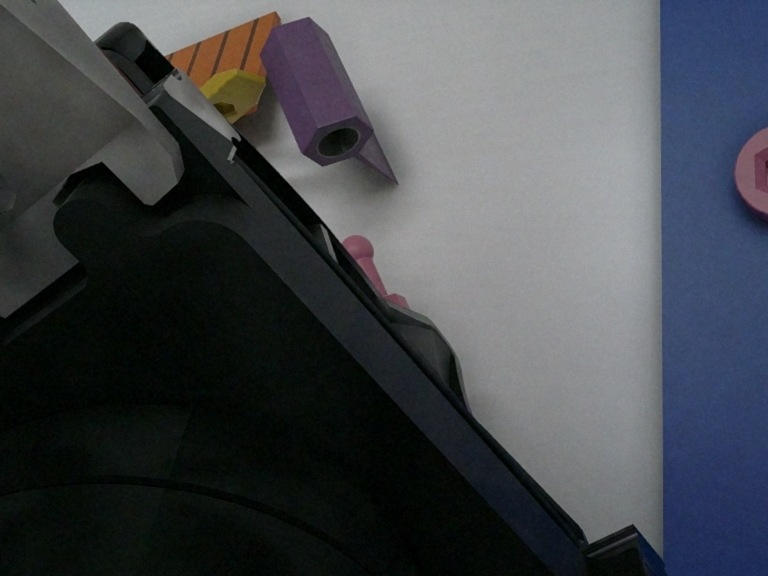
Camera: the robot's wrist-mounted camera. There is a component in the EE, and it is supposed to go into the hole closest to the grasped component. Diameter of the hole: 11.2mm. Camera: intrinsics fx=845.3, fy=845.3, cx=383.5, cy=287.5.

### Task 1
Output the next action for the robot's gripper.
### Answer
Shift the component 7 mm right and 5 mm closer to the camera. Then guide it straight in.
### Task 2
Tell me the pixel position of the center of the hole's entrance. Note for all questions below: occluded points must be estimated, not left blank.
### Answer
(338, 142)
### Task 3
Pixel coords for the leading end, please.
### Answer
(350, 238)
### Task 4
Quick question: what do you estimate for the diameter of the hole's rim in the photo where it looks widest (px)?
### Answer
43
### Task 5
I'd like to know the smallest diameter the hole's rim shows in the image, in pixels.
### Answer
24
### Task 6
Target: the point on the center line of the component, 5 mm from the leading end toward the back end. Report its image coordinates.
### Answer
(357, 254)
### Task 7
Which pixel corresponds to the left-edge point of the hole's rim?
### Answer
(318, 151)
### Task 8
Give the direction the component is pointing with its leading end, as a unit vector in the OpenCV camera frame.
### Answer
[-0.37, -0.84, 0.39]
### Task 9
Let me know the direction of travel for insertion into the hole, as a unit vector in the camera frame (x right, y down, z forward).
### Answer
[-0.37, -0.84, 0.40]
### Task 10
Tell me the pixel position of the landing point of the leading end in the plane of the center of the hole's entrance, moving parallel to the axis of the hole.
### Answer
(317, 163)
